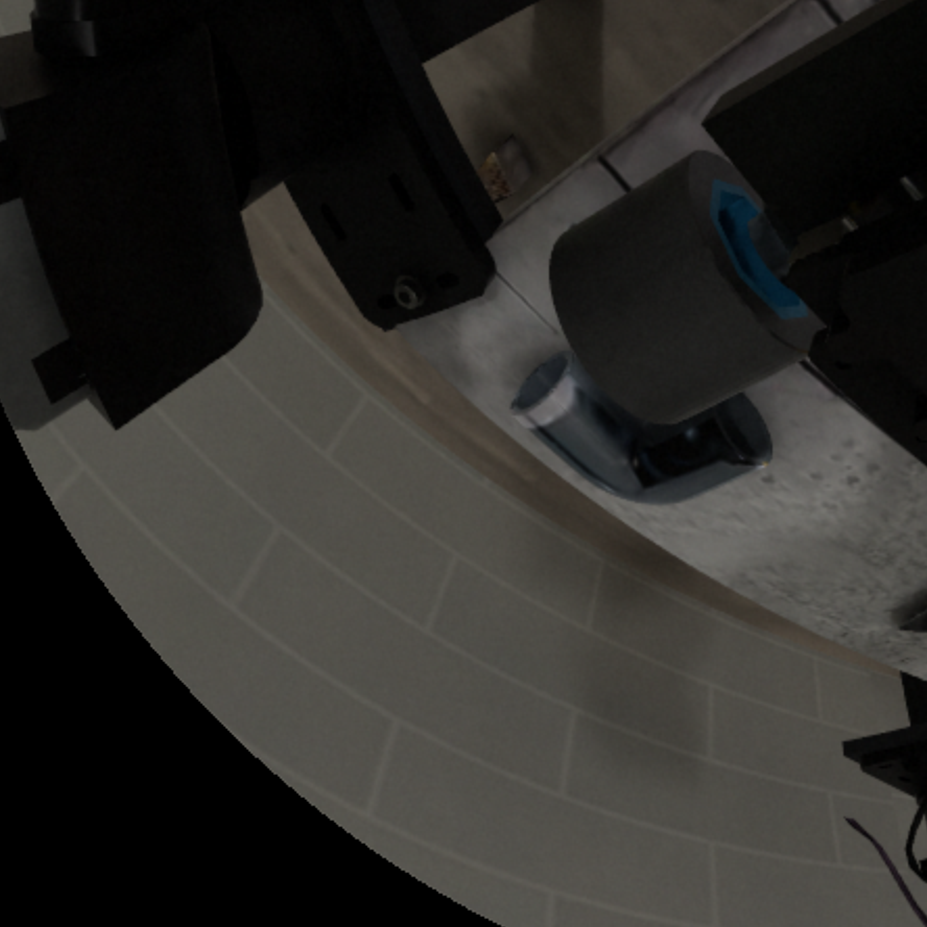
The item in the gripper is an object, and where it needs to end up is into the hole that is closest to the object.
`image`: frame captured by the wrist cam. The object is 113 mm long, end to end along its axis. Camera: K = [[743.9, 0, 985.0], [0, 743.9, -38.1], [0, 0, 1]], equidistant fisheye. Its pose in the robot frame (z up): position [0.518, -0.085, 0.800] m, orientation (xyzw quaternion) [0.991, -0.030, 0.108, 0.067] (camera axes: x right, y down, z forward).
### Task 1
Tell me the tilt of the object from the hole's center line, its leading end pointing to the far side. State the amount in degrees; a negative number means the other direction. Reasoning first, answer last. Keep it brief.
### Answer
Leading end at [775, 256]
10 mm back along its center line: [808, 233]
If it were straight, that would be at [810, 236]
The difference has a component of 0.4 px to the far side
At about 1.13 px/mm, that's 0.4 / 1.13 = 0.4 mm
Its tail end leans asin(0.4 / 10) = 2° that way, so its leading end points to the near side
=> -2
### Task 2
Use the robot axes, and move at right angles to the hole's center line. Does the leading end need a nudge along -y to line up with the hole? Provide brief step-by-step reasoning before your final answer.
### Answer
Move toward the bottom of the picture ≈ -3.4 mm, along [0.43, -0.81, 0.39]
Move to the far side ≈ -0.3 mm, along [0.18, -0.35, -0.92]
y: -3.4 × -0.81 + -0.3 × -0.35 = 2.9 mm
=> No
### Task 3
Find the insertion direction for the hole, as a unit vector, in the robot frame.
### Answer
[-0.88, -0.47, 0.00]
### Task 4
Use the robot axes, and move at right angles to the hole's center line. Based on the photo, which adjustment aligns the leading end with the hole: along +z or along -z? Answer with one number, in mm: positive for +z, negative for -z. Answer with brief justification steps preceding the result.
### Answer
Move toward the bottom of the picture ≈ -3.4 mm, along [0.43, -0.81, 0.39]
Move to the far side ≈ -0.3 mm, along [0.18, -0.35, -0.92]
z: -3.4 × 0.39 + -0.3 × -0.92 = -1.0 mm
=> -1.0
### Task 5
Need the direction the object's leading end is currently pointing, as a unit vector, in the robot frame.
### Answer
[-0.85, -0.52, 0.06]
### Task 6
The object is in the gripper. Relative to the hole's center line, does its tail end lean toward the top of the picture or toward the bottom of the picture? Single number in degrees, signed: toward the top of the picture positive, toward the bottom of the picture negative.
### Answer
5
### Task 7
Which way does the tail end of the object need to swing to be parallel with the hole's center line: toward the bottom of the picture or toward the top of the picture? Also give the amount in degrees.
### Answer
Down, 5°
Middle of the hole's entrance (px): [760, 249]
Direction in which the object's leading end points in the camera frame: [-0.79, 0.58, -0.17]
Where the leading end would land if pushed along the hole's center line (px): [767, 261]
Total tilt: 5°
